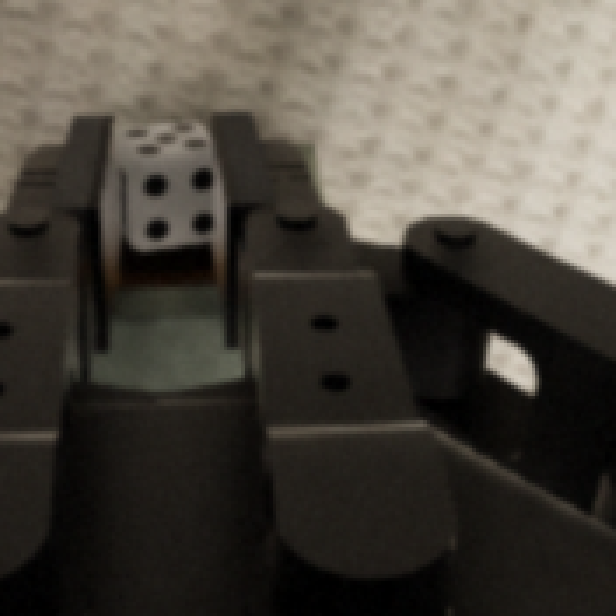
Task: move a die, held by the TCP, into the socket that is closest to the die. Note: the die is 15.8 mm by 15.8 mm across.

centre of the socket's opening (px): (168, 252)
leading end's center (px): (168, 228)
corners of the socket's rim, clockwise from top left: (116, 227), (229, 221), (227, 279), (101, 284)
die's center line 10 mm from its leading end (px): (167, 172)
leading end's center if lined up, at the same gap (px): (166, 229)
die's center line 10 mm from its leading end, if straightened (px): (163, 172)
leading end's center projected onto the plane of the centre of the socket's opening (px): (171, 250)
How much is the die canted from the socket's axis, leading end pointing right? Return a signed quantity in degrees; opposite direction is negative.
-4
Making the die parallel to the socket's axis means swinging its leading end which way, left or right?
right
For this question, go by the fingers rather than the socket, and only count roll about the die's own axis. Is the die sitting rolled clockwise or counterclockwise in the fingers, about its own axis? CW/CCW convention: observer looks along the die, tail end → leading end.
counterclockwise
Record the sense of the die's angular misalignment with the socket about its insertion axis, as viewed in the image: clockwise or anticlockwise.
anticlockwise
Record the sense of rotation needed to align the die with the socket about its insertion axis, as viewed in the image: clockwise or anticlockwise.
clockwise
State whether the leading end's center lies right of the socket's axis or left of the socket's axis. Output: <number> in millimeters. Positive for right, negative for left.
0
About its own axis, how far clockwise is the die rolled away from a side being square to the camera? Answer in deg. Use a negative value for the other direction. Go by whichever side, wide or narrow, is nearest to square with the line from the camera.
-14
